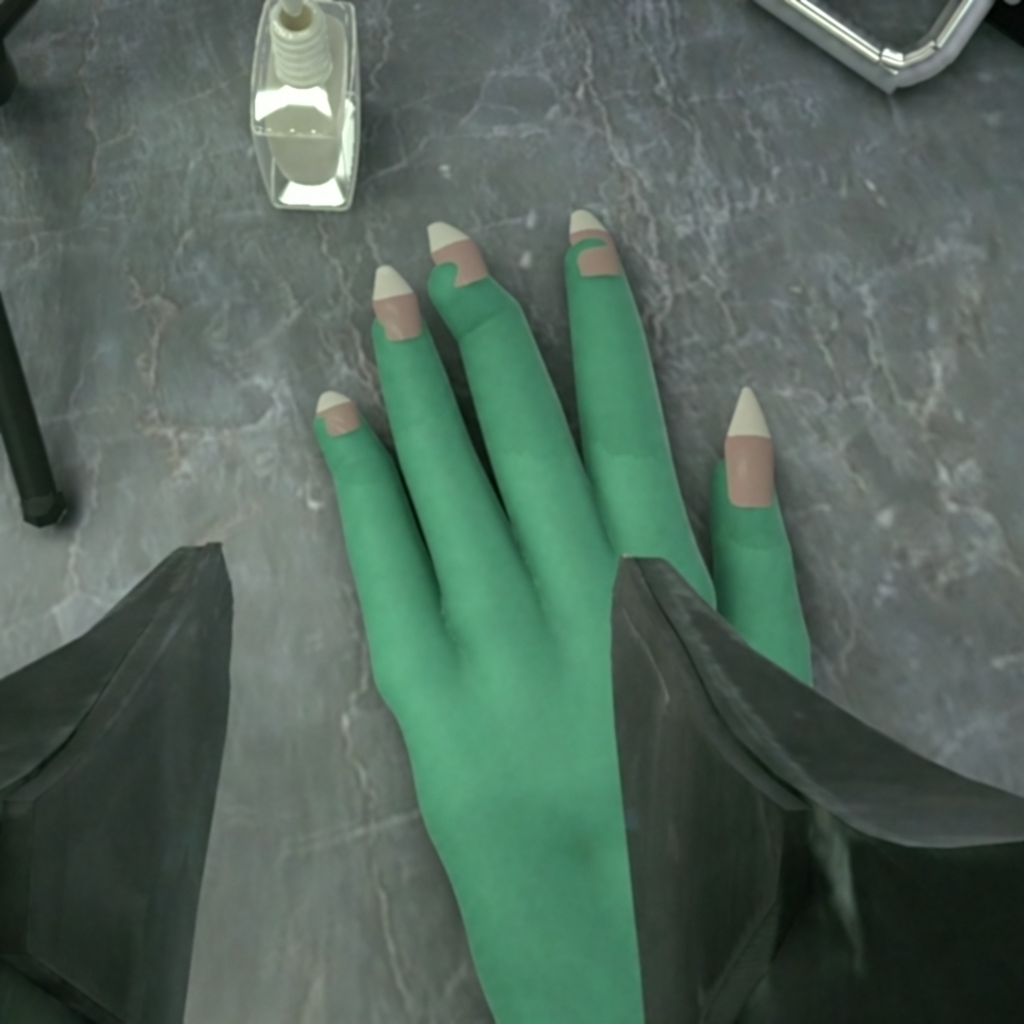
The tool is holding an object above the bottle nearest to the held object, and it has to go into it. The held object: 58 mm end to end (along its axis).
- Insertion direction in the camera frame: [-0.04, 0.28, 0.96]
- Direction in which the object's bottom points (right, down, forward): [0.02, 0.14, 0.99]
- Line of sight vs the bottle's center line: 39°
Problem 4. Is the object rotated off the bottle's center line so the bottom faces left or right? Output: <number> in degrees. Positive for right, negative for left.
5
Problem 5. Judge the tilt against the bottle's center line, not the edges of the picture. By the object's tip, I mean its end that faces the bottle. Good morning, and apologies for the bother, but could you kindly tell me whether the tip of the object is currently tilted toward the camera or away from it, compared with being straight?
Away
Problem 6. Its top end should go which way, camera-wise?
Away from the camera.
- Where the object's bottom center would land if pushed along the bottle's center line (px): (297, 15)
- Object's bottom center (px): (296, 11)
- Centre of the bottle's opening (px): (296, 16)
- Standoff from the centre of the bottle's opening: 1 mm
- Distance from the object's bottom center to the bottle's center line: 0 mm
